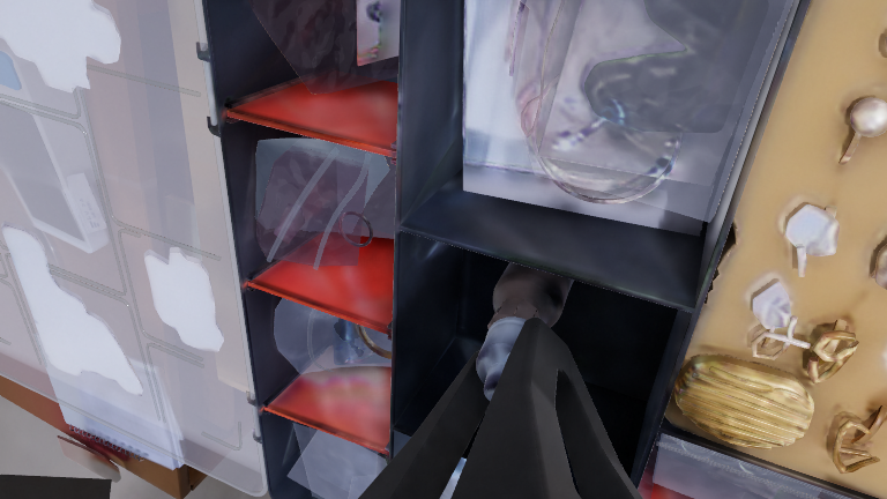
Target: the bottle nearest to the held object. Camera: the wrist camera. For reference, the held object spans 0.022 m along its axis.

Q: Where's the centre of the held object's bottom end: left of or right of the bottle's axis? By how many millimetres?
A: right, 3.4 mm

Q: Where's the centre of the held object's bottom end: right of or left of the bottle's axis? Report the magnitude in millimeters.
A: right, 3.4 mm

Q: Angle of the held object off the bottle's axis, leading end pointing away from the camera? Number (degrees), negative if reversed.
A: 4.9

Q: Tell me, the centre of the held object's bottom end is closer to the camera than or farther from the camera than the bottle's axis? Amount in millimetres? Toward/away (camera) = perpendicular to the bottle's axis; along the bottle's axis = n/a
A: closer, 2.0 mm

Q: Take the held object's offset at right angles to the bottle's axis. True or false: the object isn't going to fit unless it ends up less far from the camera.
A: False
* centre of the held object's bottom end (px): (518, 343)
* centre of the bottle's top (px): (509, 333)
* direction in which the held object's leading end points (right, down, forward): [0.35, -0.41, 0.84]

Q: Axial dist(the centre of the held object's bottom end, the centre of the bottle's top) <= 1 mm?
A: no
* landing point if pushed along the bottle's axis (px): (523, 334)
